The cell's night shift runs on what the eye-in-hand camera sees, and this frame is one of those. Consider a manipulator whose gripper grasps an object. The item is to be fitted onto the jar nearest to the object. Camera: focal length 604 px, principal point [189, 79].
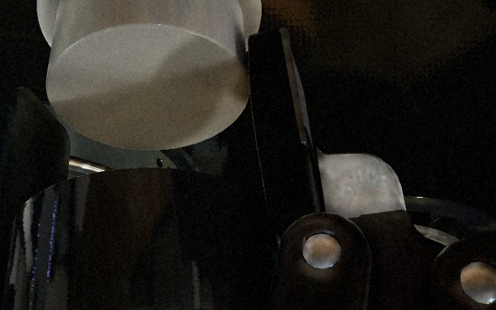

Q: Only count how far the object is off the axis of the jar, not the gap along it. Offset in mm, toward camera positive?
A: -6.7 mm
